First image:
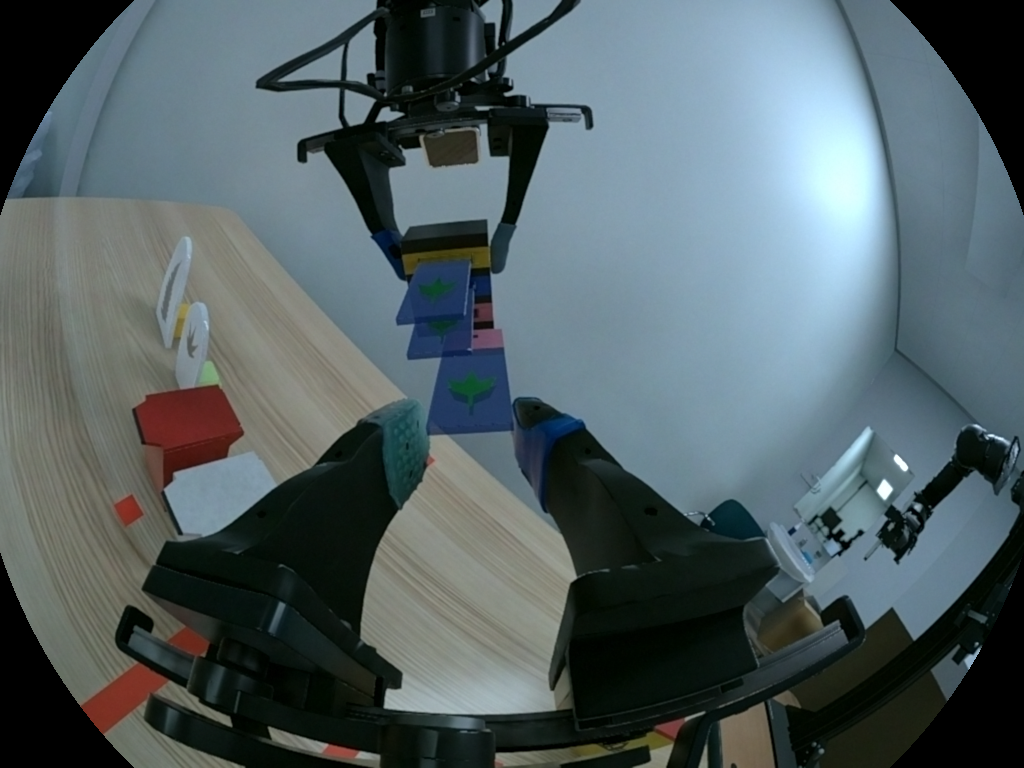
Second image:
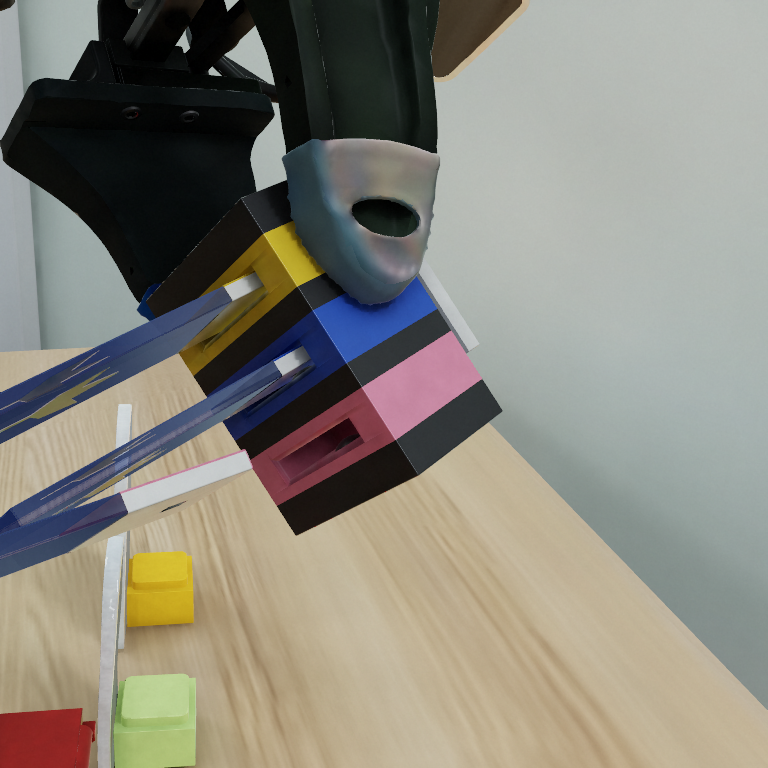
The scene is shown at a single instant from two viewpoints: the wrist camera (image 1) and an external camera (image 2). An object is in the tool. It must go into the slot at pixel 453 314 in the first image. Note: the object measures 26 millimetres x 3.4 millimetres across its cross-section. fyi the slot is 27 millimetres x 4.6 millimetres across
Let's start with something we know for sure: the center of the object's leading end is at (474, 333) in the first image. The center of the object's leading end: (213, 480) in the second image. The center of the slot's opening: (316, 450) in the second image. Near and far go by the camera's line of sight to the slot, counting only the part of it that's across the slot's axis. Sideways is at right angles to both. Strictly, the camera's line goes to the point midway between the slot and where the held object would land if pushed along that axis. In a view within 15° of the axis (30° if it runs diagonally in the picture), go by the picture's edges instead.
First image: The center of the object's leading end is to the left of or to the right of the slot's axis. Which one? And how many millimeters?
Right, 12 mm
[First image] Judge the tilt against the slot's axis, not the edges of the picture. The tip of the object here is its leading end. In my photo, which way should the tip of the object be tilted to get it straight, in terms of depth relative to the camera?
Toward the camera
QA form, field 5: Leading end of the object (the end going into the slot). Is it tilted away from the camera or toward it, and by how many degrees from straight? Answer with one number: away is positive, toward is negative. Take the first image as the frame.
11°
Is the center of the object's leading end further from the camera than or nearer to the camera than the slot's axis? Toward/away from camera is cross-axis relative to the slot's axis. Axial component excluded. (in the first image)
Nearer
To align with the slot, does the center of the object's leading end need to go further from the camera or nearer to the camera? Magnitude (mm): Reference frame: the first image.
Further, 8 mm
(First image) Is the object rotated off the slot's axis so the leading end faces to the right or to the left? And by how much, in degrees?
Right, 1°
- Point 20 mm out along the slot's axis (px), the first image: (450, 334)
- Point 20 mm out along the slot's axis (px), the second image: (239, 501)
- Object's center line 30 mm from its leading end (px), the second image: (41, 542)
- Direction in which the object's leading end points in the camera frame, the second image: [0.72, -0.24, 0.65]
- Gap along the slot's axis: 30 mm
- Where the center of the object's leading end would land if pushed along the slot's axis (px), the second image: (334, 403)
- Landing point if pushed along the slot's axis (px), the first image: (475, 303)
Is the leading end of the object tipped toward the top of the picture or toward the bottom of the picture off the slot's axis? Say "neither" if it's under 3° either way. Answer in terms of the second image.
Down
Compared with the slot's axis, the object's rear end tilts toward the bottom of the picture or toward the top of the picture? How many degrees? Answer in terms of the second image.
Up, 11°
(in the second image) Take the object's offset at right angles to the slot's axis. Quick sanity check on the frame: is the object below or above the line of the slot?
Above
